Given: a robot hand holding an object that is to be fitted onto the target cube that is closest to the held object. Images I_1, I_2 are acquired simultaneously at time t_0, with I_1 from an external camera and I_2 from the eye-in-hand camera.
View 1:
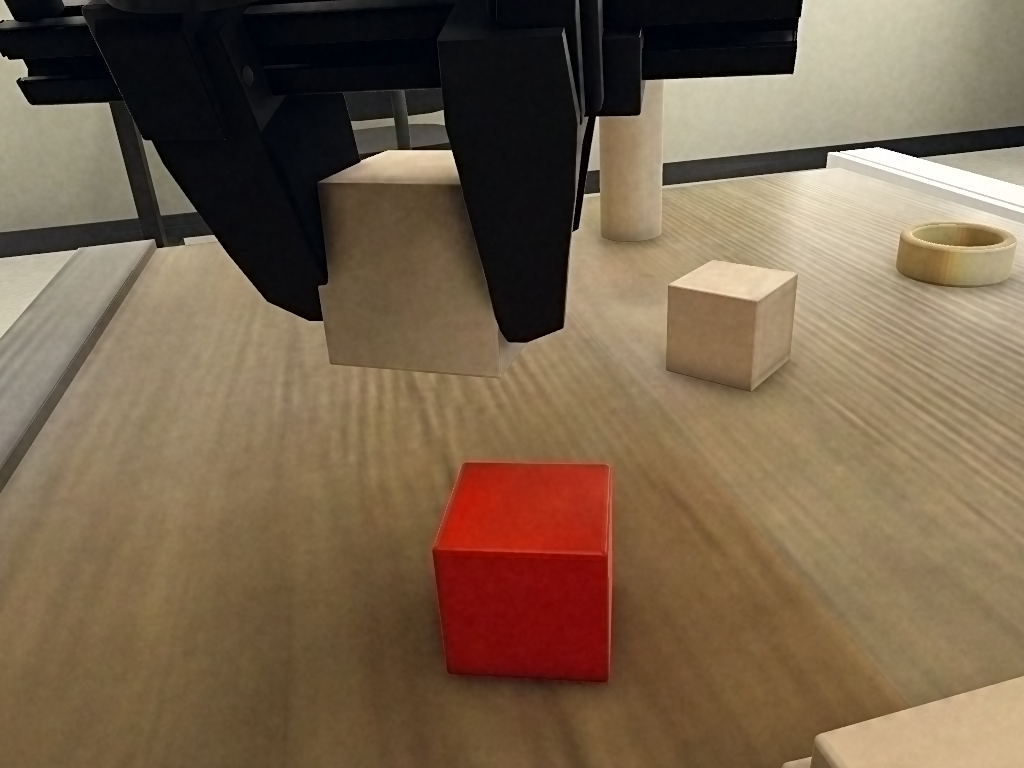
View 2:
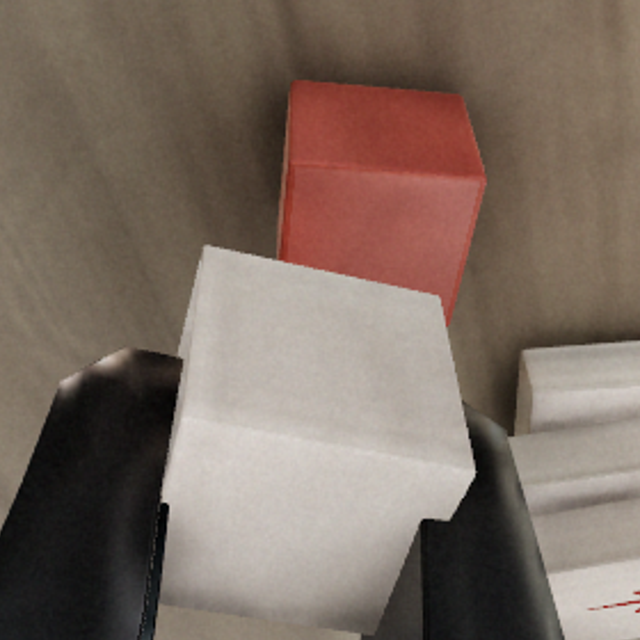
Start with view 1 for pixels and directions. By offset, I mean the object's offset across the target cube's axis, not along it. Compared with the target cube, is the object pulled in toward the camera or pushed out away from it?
Pushed out

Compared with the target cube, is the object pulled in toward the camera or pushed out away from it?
Pushed out

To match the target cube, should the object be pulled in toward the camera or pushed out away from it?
Pulled in

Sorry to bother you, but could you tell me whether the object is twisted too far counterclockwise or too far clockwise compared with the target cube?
Clockwise

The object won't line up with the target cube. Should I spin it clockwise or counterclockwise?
Spin it 10° counterclockwise.

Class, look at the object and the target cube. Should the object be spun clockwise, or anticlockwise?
anticlockwise

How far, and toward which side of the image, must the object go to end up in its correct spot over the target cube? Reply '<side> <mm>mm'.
right 11.6mm

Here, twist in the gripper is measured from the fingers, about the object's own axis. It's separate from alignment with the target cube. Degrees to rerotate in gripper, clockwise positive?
-6°

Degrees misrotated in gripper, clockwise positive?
+6°
